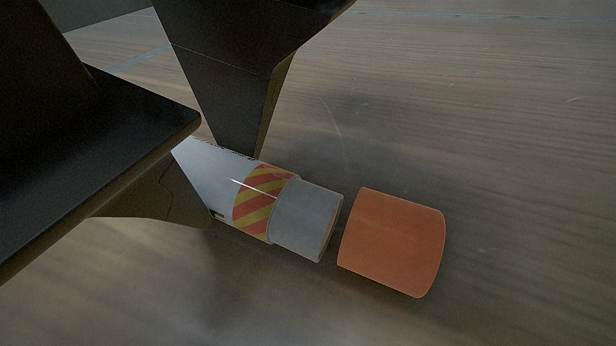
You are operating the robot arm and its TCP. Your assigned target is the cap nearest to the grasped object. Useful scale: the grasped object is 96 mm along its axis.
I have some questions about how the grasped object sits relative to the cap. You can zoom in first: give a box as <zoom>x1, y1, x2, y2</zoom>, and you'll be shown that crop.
<zoom>170, 70, 420, 320</zoom>
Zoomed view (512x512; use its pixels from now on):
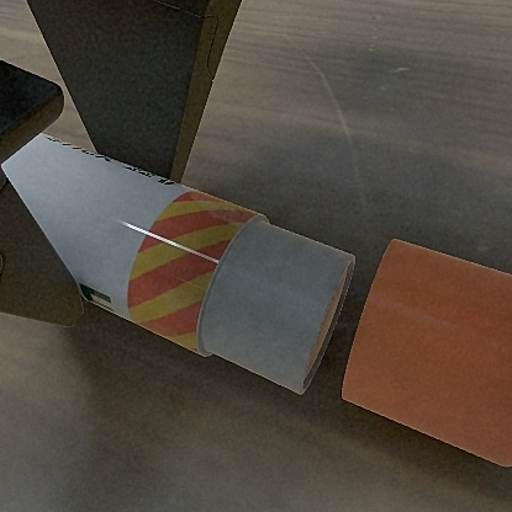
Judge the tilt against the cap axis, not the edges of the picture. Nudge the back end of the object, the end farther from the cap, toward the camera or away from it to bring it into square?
Away from it
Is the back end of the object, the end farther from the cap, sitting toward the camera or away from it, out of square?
Toward the camera
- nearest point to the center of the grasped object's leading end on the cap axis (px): (336, 304)
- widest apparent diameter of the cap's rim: 156 px
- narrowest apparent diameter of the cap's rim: 14 px
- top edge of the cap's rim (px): (393, 244)
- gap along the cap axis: 5.9 mm
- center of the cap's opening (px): (370, 316)
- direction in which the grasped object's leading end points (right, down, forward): [0.91, 0.33, -0.27]
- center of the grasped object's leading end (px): (330, 323)
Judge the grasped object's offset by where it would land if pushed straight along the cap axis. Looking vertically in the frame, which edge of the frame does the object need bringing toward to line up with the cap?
The top edge
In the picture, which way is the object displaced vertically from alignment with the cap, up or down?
Down
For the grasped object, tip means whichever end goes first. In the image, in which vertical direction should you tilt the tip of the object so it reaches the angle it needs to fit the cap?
Up
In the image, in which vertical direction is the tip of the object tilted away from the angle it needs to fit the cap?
Down
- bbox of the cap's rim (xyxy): [343, 243, 393, 392]
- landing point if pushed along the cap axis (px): (363, 336)
